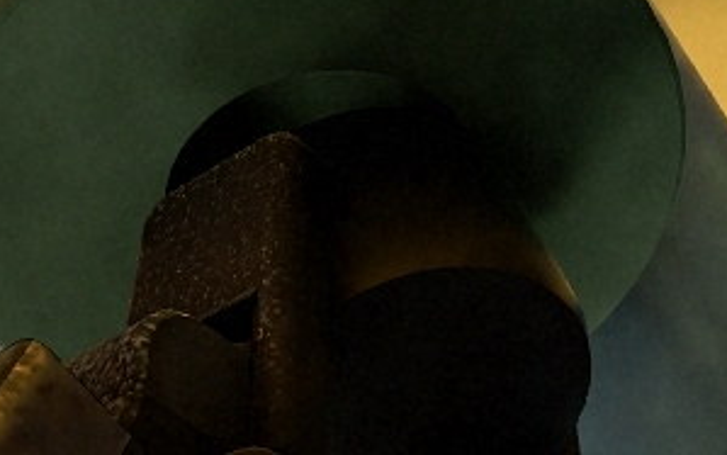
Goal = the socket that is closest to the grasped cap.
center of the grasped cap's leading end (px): (361, 241)
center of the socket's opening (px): (326, 202)
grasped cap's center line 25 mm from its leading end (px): (421, 391)
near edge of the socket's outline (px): (303, 72)
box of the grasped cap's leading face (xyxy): [204, 105, 510, 364]
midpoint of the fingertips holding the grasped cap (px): (366, 270)
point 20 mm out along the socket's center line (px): (346, 327)
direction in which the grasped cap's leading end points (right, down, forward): [-0.26, -0.41, 0.87]
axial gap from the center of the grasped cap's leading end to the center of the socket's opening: 4 mm
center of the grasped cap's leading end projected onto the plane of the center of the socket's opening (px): (357, 220)
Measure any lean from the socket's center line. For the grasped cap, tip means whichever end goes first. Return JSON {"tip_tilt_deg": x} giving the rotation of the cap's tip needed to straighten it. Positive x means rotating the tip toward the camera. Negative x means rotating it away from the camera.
{"tip_tilt_deg": 4}
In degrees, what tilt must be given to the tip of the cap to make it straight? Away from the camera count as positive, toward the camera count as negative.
-4°
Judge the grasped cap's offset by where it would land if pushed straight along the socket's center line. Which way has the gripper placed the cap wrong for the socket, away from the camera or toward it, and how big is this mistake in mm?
Away from the camera, 4 mm.
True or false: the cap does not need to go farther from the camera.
True
